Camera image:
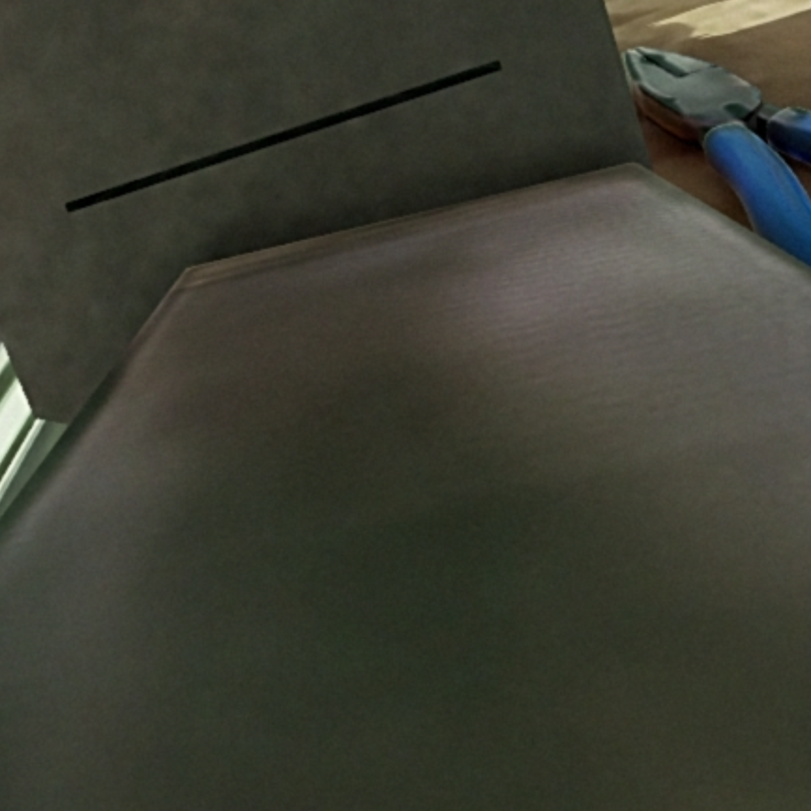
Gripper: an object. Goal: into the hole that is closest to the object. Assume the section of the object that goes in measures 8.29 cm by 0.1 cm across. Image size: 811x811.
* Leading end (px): (409, 217)
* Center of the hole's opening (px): (281, 137)
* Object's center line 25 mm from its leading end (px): (417, 268)
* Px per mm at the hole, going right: 5.5
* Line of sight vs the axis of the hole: 13°
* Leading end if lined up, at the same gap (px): (278, 139)
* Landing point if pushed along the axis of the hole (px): (409, 212)
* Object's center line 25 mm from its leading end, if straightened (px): (416, 266)
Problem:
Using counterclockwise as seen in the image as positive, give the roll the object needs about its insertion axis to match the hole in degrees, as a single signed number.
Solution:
5
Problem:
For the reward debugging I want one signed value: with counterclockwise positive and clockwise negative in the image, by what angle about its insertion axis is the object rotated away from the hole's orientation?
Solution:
-5°
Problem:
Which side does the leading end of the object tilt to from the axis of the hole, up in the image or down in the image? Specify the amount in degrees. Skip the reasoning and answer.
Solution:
1° up
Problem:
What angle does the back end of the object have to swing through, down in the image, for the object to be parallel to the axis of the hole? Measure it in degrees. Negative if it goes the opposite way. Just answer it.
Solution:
-1
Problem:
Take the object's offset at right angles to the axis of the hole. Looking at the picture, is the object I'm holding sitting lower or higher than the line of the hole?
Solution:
lower
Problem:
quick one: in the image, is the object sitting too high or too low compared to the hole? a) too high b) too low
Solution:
b
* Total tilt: 1°
